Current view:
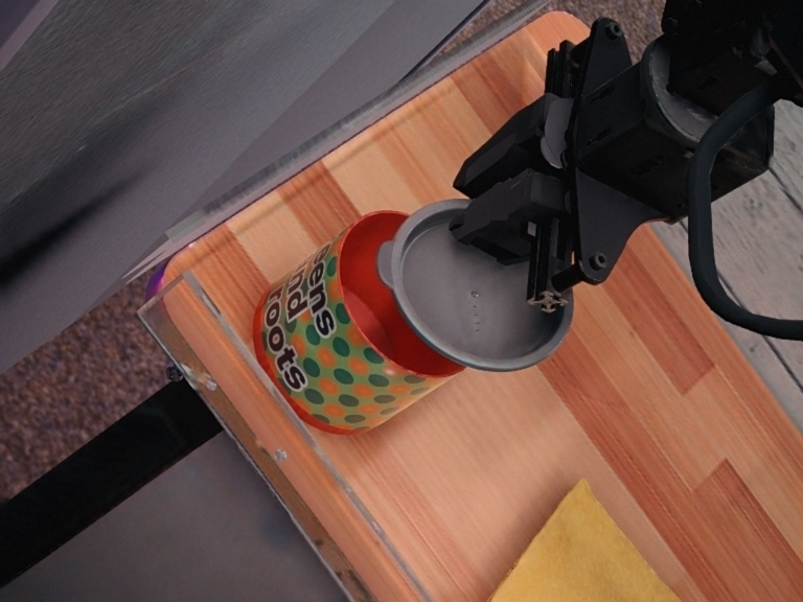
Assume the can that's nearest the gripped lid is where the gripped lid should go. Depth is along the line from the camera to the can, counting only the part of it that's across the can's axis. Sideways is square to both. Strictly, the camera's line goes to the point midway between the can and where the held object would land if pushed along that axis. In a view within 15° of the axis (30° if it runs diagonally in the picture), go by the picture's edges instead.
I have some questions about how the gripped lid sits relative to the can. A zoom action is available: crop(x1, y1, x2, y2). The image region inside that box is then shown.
crop(220, 160, 580, 520)
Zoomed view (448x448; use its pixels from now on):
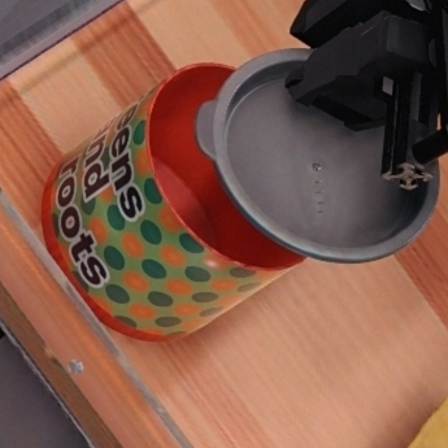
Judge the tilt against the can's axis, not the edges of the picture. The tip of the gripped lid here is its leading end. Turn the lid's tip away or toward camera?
toward
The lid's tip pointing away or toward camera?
away
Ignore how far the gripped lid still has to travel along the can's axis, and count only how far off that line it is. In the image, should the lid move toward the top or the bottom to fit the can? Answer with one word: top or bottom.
top
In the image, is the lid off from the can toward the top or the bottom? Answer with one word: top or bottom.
bottom
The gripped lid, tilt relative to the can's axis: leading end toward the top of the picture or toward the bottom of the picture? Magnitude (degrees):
12 degrees down
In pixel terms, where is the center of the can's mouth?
(240, 165)
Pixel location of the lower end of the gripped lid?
(317, 164)
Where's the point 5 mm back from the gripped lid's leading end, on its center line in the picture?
(324, 155)
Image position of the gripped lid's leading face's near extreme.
(250, 216)
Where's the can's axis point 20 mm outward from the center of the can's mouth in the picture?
(283, 135)
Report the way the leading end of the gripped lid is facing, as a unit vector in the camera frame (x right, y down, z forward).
[-0.34, 0.50, 0.80]
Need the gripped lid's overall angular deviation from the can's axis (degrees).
16
